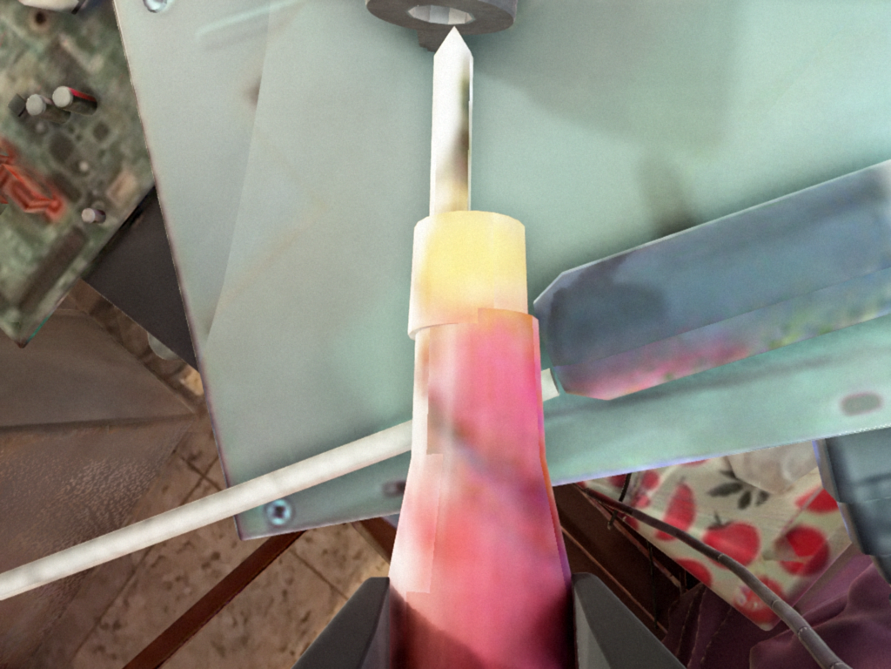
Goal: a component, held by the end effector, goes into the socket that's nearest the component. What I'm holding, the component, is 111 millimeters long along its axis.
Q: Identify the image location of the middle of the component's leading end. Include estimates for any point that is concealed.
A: (454, 26)
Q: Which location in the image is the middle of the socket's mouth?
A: (440, 15)
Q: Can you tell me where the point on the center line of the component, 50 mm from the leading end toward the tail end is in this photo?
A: (447, 364)
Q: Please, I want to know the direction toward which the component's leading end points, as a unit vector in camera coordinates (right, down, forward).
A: [0.02, -0.98, 0.22]
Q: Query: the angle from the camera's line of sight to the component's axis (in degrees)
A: 58°
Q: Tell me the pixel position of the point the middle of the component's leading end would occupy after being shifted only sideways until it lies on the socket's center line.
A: (439, 28)
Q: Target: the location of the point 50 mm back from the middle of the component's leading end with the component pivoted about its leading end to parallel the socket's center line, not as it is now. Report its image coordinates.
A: (421, 365)
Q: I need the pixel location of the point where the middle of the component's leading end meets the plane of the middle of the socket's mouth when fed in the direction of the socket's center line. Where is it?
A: (455, 12)
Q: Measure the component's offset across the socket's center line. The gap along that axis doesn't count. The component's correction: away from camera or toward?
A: Away from the camera.
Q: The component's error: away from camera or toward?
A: Toward the camera.
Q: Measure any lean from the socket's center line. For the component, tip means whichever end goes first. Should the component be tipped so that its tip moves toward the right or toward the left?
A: Its tip should move toward the right.
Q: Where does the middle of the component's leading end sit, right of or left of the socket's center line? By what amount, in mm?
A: right, 2 mm
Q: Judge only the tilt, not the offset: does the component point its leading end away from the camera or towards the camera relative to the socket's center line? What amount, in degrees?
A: away, 18°
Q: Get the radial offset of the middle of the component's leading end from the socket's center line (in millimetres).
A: 3 mm
